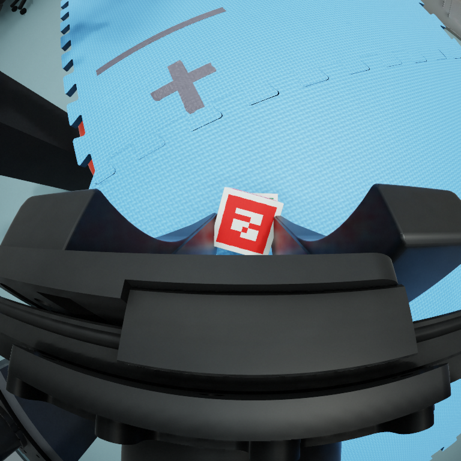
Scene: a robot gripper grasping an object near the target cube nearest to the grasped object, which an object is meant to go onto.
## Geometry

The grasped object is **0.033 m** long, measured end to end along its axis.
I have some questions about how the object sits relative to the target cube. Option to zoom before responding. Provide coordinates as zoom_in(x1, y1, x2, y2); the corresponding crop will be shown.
zoom_in(180, 180, 300, 300)
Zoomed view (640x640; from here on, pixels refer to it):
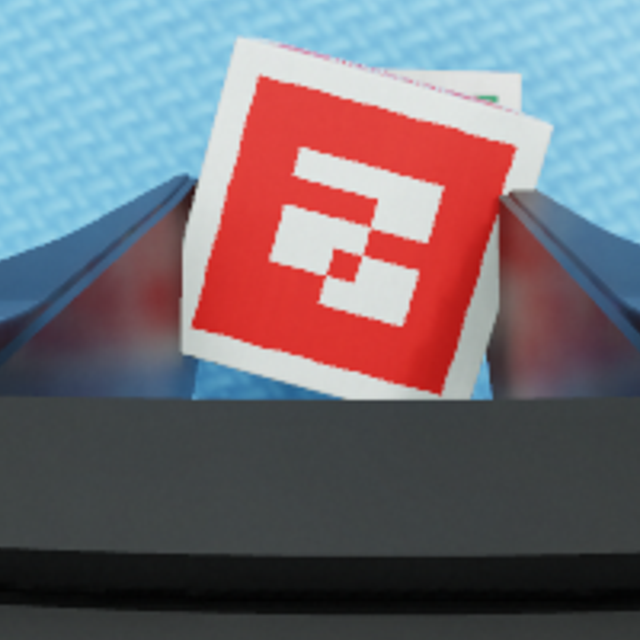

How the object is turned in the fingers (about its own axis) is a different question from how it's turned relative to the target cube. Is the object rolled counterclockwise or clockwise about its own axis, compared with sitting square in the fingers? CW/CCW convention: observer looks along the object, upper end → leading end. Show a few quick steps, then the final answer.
Across its leading end, its midline runs from (225, 163) to (476, 232)
Square in the fingers, that would run from (221, 198) to (481, 197)
So it's rolled about 16° clockwise
Answer: Clockwise

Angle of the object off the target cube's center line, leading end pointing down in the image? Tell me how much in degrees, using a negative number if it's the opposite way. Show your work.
Leading end at (351, 197)
30 mm back along its center line: (352, 233)
If it were straight, that would be at (344, 178)
The difference has a component of 55.0 px down in the image
At about 9.8 px/mm, that's 55.0 / 9.8 = 5.6 mm
Its upper end leans asin(5.6 / 30) = 11° that way, so its leading end points up in the image
Answer: -11

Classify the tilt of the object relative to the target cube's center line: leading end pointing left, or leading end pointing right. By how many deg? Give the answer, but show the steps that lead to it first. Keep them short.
Leading end at (351, 197)
30 mm back along its center line: (352, 233)
If it were straight, that would be at (344, 178)
The difference has a component of 7.2 px right
At about 9.81 px/mm, that's 7.2 / 9.81 = 0.7 mm
Its upper end leans asin(0.7 / 30) = 1° that way, so its leading end points left
Answer: Left, 1°

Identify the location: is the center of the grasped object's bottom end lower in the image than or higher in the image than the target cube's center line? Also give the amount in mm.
Lower, 0.7 mm

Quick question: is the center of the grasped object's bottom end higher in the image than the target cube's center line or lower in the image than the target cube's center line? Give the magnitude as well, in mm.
Lower, 0.7 mm

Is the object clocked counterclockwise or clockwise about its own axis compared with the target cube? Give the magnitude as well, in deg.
Clockwise, 14°

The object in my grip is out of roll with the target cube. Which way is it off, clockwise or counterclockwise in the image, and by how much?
Clockwise, by 14°.
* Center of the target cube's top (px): (392, 194)
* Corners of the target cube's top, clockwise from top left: (268, 64), (522, 71), (517, 326), (261, 318)
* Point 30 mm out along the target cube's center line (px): (395, 175)
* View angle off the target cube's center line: 4°
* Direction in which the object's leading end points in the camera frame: [0.06, -0.18, 0.98]

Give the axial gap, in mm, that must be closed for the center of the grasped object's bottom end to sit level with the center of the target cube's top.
Hard to tell from nearly end-on: probably 0 to 11 mm. A side view would help.
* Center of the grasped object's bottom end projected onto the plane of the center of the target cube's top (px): (352, 199)
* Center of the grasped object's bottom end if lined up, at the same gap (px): (393, 192)
